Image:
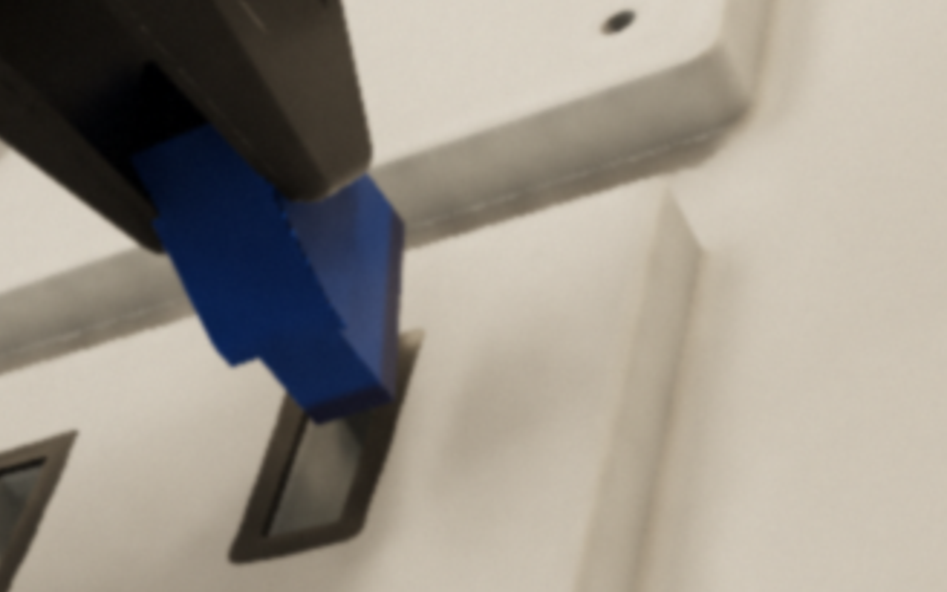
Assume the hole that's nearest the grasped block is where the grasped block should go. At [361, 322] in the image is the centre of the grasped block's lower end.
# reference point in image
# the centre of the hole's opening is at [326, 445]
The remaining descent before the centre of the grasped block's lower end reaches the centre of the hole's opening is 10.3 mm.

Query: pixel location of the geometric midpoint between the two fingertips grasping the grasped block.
[269, 211]
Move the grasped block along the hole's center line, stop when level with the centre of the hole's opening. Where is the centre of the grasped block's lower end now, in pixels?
[423, 417]
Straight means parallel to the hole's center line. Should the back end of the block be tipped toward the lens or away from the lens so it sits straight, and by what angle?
Away from the lens, 9°
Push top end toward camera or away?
away
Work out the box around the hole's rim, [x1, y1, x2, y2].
[257, 354, 393, 539]
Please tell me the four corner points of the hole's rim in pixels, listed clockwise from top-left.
[315, 376], [393, 354], [340, 521], [257, 539]
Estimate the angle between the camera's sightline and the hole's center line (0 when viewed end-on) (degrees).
58
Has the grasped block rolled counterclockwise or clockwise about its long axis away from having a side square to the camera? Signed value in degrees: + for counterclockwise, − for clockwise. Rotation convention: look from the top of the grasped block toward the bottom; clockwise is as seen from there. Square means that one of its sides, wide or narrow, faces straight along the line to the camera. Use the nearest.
-29
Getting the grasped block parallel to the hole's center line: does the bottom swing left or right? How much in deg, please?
4 deg left
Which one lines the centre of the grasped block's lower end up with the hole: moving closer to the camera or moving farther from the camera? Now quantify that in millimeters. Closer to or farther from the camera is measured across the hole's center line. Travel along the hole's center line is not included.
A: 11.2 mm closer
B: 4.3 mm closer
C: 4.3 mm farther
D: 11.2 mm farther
C
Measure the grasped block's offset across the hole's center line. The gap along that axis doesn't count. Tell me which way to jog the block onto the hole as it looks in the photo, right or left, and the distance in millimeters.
Left, 7.4 millimeters
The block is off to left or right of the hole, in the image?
Right
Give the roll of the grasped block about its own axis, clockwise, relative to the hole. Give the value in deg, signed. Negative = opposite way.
-6
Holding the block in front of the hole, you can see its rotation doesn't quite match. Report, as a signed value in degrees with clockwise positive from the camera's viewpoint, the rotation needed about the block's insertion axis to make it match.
+6 degrees
